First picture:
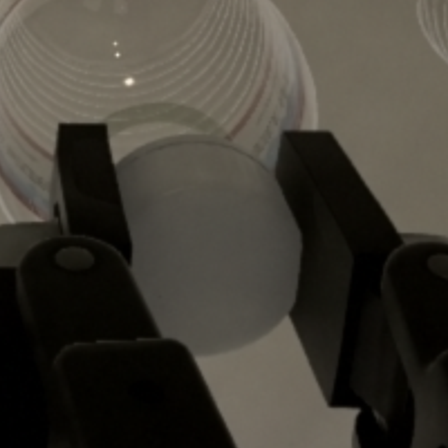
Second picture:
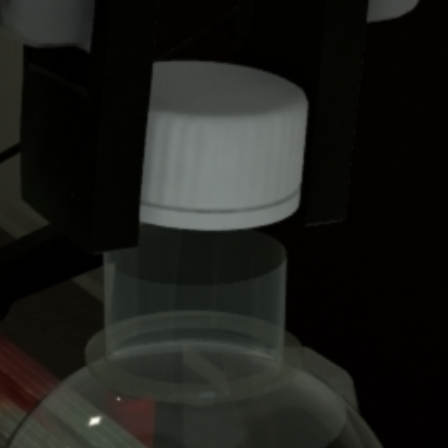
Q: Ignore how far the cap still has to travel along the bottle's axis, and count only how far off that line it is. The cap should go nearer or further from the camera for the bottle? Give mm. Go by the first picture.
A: Further, 3.3 mm.
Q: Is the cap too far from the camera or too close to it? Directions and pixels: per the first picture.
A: Too close to the camera, by 3.3 mm.
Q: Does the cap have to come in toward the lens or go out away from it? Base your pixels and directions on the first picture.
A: out
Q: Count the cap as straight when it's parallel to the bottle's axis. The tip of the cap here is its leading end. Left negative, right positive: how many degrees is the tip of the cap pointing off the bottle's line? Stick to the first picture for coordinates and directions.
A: -2.4°
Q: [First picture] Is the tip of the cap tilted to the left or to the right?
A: The tip is tilted to the left.
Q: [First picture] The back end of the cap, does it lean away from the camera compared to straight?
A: Yes
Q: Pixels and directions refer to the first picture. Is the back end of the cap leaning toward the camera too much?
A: No
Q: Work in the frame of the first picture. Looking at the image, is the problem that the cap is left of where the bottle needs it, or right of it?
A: It's right of it.
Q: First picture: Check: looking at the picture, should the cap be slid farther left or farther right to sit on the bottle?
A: Farther left
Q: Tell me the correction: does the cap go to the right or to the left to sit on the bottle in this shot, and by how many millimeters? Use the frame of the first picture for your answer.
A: To the left, 3.3 millimeters
